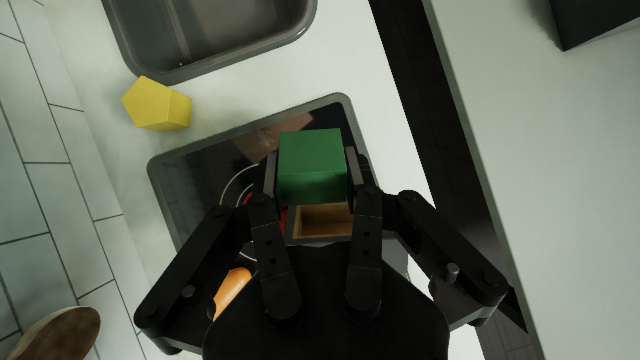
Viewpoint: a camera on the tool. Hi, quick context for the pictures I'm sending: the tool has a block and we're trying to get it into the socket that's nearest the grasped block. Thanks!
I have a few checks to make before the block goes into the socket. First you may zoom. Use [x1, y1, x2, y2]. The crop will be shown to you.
[260, 90, 440, 270]
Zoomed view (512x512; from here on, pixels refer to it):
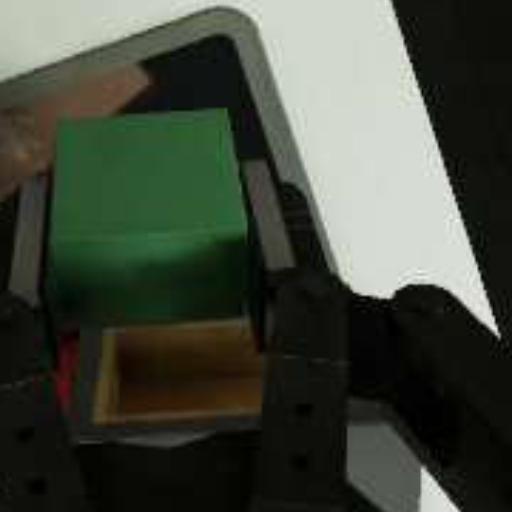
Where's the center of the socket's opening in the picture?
(195, 365)
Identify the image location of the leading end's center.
(151, 258)
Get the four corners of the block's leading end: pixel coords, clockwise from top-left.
(70, 206), (226, 196), (244, 317), (66, 329)
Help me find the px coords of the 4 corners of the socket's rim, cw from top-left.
(114, 332), (270, 323), (293, 404), (105, 415)
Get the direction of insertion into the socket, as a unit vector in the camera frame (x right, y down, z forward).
[0.06, 0.93, 0.35]
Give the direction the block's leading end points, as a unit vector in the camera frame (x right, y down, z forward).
[0.04, 0.70, 0.72]
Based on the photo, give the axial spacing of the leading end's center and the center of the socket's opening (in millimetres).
27.5 mm
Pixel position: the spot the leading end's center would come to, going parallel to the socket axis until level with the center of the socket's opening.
(159, 367)
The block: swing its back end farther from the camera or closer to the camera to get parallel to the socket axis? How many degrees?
farther, 25 degrees
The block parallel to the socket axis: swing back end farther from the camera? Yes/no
yes
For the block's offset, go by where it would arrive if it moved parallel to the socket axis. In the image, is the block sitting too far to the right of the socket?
No
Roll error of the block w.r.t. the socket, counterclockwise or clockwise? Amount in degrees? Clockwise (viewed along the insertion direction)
counterclockwise, 1 degree
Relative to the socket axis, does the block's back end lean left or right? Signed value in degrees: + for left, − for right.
0
